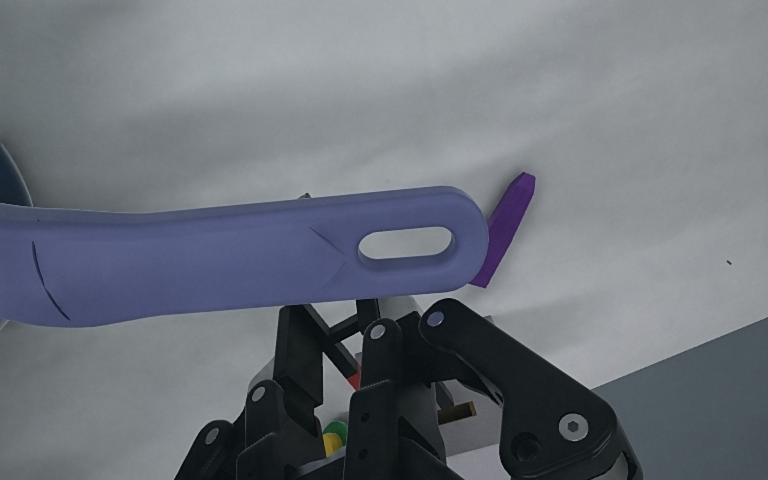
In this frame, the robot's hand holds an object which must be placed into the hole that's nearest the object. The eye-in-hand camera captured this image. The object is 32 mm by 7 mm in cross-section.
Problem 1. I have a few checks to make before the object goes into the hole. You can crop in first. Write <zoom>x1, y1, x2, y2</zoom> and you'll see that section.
<zoom>220, 210, 490, 480</zoom>
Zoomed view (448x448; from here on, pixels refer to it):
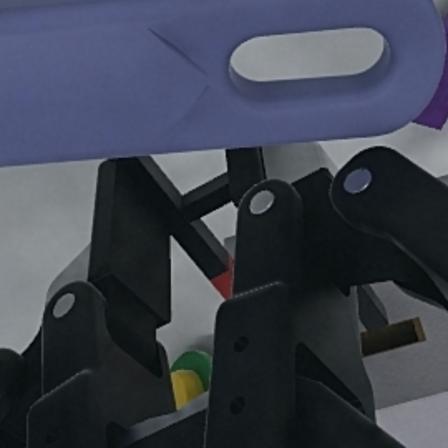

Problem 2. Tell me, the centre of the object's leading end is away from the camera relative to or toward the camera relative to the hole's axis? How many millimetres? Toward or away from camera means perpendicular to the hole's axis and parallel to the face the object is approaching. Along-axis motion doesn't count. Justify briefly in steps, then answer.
Leading end at (335, 339), hole at (360, 345)
Gap along the axis ≈ 9.4 mm
Pushed straight in, it lands at (343, 362)
Its miss has a component of 10.1 px toward the camera
Scale that way ≈ 2.91 px/mm
Offset = 10.1 / 2.91 = 3.5 mm
Answer: Toward, 3.5 mm

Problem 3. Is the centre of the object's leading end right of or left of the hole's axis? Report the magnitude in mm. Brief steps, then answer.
Leading end at (335, 339), hole at (360, 345)
Gap along the axis ≈ 9.4 mm
Pushed straight in, it lands at (343, 362)
Its miss has a component of 21.0 px left
Scale that way ≈ 3.55 px/mm
Offset = 21.0 / 3.55 = 5.9 mm
Answer: Left, 5.9 mm

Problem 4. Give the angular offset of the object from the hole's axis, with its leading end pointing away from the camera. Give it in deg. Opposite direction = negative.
-4

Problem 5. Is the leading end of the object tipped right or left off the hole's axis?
Right

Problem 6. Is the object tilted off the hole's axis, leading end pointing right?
Yes
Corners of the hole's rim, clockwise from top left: (303, 349), (412, 319), (419, 341), (306, 371)
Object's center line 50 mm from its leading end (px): (239, 214)
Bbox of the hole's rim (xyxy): [303, 319, 419, 371]
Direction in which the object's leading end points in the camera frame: [0.51, 0.77, 0.38]
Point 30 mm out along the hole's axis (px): (333, 270)
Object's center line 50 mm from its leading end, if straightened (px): (285, 202)
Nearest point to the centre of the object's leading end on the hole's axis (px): (352, 323)
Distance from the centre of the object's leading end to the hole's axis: 6.9 mm
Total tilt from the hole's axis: 14 degrees
